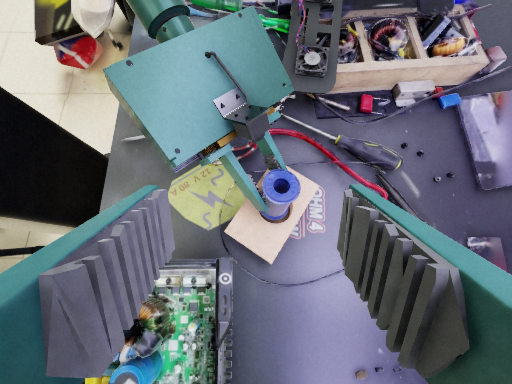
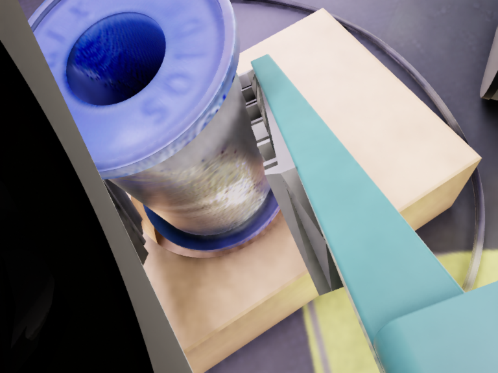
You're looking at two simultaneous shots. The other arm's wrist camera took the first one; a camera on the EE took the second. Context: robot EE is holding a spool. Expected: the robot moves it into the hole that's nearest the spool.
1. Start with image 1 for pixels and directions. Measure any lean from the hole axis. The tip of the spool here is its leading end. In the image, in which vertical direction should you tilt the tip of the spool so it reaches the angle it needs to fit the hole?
Up
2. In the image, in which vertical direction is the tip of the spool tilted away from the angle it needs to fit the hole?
Down
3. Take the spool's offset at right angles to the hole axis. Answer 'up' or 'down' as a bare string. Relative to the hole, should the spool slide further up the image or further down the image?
down
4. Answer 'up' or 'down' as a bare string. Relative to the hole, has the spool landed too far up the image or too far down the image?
up
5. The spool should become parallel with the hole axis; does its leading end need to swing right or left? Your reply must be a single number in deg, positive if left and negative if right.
-5
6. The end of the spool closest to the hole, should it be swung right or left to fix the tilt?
It should be swung right.
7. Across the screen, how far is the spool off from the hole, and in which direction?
2.6 mm to the left
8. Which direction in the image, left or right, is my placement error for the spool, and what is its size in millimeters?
Left, 2.6 mm
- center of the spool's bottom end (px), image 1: (273, 204)
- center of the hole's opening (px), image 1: (275, 206)
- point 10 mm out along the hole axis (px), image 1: (276, 204)
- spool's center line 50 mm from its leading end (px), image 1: (281, 187)
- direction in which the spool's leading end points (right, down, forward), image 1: [-0.09, 0.41, 0.91]
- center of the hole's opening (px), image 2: (210, 179)
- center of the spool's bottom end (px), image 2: (215, 177)
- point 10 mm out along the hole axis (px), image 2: (203, 160)
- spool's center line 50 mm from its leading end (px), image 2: (120, 62)
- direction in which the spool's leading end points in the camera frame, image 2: [0.25, 0.35, 0.90]
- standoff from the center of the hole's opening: 4.4 mm
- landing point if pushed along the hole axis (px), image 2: (217, 184)
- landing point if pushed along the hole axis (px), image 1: (273, 205)
